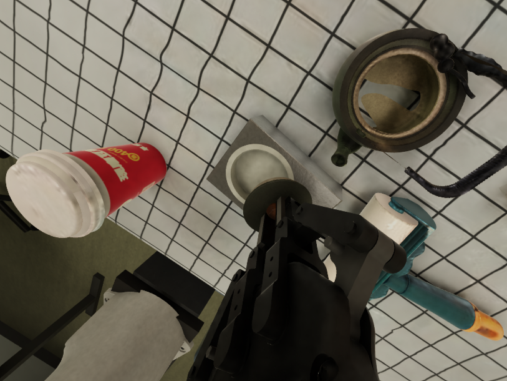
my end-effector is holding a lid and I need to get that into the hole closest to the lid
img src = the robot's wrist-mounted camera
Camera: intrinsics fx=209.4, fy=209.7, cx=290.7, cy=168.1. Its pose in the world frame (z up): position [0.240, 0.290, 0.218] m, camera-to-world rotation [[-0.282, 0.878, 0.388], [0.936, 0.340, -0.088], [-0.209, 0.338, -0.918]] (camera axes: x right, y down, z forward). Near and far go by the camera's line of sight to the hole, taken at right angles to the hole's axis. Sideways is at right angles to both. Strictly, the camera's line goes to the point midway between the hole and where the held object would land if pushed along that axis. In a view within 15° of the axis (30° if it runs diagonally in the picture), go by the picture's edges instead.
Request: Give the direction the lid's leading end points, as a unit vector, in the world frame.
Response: [-0.05, -0.45, -0.89]
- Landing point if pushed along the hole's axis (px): (282, 190)
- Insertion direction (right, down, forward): [0.21, -0.34, 0.92]
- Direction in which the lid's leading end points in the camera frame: [-0.22, -0.50, 0.84]
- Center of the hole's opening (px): (258, 179)
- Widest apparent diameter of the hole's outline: 61 px
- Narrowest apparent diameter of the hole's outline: 53 px
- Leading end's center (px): (276, 200)

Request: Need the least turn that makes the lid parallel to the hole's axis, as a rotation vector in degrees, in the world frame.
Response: [27, -3, 0]

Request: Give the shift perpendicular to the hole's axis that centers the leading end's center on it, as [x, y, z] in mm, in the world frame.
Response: [-3.2, -26.1, 0.0]

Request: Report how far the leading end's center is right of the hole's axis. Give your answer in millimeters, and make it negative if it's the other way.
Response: 26

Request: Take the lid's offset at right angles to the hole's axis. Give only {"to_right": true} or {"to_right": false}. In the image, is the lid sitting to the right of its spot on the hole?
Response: {"to_right": true}
